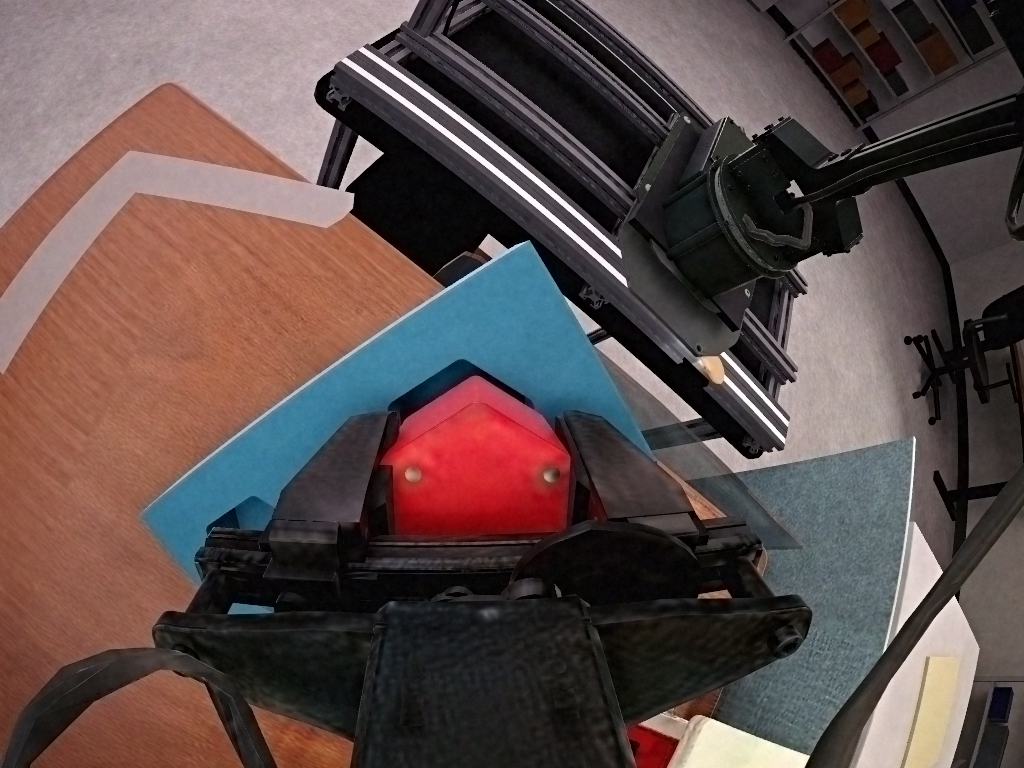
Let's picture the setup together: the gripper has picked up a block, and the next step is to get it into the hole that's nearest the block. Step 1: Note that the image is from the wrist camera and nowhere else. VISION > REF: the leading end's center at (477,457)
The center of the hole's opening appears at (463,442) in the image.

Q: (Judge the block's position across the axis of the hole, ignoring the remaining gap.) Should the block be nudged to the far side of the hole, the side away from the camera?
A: No
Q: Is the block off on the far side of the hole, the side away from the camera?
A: Yes
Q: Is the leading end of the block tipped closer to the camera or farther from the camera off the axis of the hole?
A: farther
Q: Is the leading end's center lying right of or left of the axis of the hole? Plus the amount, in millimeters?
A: right, 3.5 mm
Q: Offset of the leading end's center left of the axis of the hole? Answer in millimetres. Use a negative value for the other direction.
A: -3.5
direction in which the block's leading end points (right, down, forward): [-0.08, -0.14, 0.99]
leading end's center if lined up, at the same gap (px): (463,450)
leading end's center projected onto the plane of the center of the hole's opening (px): (476,449)
